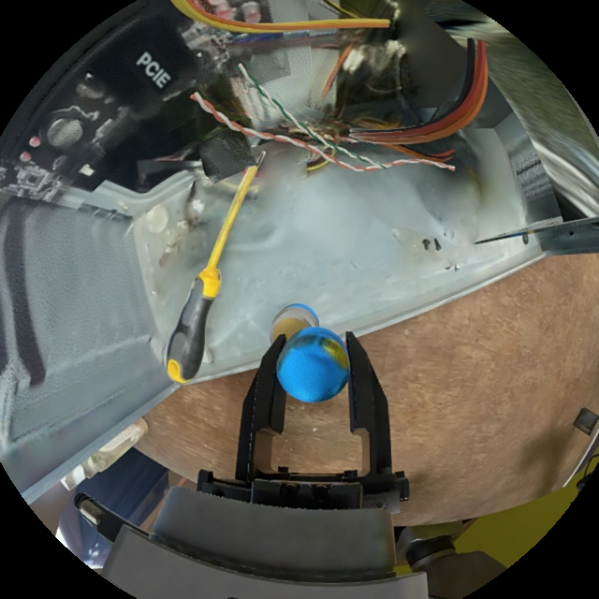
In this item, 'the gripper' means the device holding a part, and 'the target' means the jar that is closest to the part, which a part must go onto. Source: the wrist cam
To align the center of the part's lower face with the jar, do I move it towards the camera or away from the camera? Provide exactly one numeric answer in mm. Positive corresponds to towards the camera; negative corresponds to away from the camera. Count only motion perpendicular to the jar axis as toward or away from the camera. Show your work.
Leading end at (315, 357), jar at (291, 336)
Gap along the axis ≈ 18.8 mm
Pushed straight on, it lands at (316, 347)
Its miss has a component of 3.4 px away from the camera
Scale that way ≈ 1.63 px/mm
Offset = 3.4 / 1.63 = 2.1 mm
Answer: 2.1

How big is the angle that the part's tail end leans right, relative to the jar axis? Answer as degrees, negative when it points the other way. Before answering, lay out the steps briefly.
Leading end at (315, 357)
10 mm back along its center line: (313, 365)
If it were straight, that would be at (314, 364)
The difference has a component of 0.2 px left
At about 2.11 px/mm, that's 0.2 / 2.11 = 0.1 mm
Its tail end leans asin(0.1 / 10) = 1° that way, so its leading end points right
Answer: -1

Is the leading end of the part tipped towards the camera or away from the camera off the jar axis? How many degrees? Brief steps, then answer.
If it were straight, the part would be seen about 19° from end-on
It's seen about 23° from end-on
Its tail end leans 23 - 19 = 4° away from the camera, so its leading end points towards the camera
Answer: 4 degrees towards

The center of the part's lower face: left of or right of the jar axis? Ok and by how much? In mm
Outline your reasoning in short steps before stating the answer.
Leading end at (315, 357), jar at (291, 336)
Gap along the axis ≈ 18.8 mm
Pushed straight on, it lands at (316, 347)
Its miss has a component of 26.3 px right
Scale that way ≈ 1.7 px/mm
Offset = 26.3 / 1.7 = 15.5 mm
Answer: 15.5 mm right

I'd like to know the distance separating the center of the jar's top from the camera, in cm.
13.9 cm

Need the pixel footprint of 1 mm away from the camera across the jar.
1.6

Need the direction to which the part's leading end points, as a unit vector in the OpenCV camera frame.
[0.12, -0.15, 0.98]
